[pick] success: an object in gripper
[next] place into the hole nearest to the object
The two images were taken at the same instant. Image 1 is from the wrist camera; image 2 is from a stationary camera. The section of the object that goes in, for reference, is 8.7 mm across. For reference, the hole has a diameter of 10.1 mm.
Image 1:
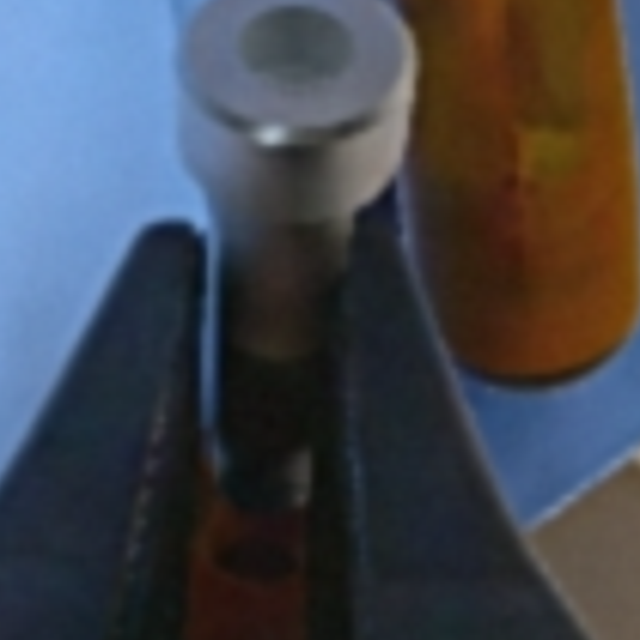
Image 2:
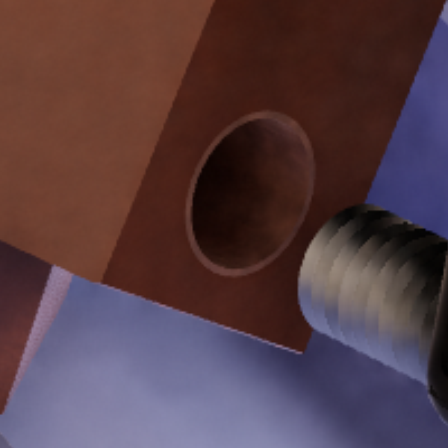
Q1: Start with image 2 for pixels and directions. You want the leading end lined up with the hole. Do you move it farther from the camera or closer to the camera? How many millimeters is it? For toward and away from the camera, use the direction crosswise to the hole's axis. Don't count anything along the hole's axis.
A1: 0 mm

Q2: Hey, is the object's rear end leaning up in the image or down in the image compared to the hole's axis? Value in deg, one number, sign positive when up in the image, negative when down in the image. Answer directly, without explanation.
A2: -2

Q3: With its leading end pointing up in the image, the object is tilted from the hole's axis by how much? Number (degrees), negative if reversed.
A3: +2
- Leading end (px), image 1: (264, 475)
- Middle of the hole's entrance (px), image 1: (258, 534)
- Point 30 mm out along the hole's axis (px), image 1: (271, 393)
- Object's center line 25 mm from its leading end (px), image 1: (275, 331)
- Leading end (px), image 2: (343, 266)
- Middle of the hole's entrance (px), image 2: (250, 193)
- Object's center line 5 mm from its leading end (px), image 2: (396, 291)
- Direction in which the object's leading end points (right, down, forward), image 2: [-0.65, -0.31, 0.69]
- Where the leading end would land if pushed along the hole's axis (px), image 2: (235, 218)
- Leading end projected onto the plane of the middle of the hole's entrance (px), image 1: (260, 517)

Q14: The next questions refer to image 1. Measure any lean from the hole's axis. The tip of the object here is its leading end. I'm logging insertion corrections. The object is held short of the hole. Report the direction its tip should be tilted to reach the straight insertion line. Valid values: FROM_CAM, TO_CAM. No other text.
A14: FROM_CAM

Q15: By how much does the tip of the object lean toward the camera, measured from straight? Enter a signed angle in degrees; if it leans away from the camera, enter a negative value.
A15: 2°
